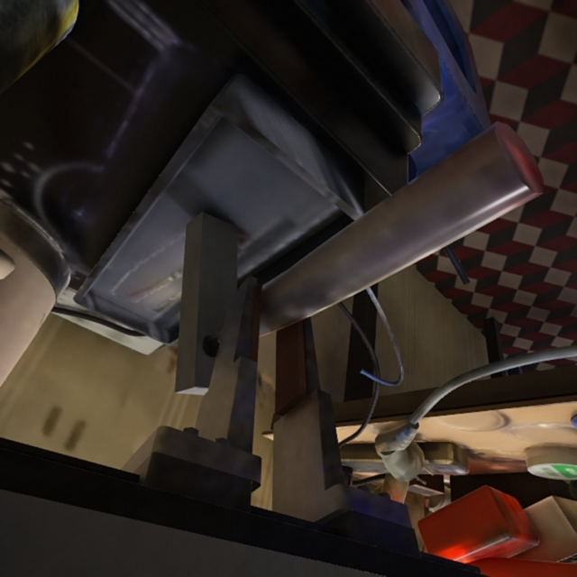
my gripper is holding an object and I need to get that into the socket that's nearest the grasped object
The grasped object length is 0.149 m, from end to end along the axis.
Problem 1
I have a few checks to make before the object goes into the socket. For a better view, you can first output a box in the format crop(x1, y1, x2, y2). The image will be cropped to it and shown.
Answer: crop(180, 310, 280, 410)
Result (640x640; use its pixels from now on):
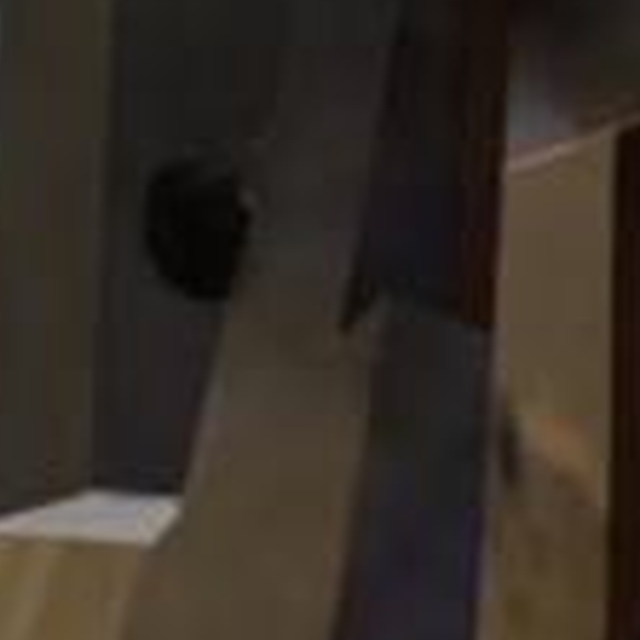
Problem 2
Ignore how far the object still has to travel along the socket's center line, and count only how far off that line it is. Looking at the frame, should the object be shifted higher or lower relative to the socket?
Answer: Lower
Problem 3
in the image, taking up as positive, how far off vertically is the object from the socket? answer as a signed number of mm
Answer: +0.8 mm
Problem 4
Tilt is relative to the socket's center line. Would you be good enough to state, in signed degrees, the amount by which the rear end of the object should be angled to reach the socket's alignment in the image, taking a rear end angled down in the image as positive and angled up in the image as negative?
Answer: +5°
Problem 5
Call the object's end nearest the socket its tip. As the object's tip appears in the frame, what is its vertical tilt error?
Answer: Tip tilted down
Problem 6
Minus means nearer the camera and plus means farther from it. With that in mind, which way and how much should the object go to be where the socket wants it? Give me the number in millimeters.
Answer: -3.1 mm
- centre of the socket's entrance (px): [206, 225]
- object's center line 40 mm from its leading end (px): [543, 24]
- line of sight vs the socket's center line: 36 deg
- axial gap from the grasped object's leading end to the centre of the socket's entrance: 6.9 mm
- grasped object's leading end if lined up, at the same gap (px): [256, 205]
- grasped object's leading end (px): [283, 184]
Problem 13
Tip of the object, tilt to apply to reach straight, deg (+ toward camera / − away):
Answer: 9°
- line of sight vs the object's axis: 30 deg
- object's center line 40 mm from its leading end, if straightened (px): [627, 47]
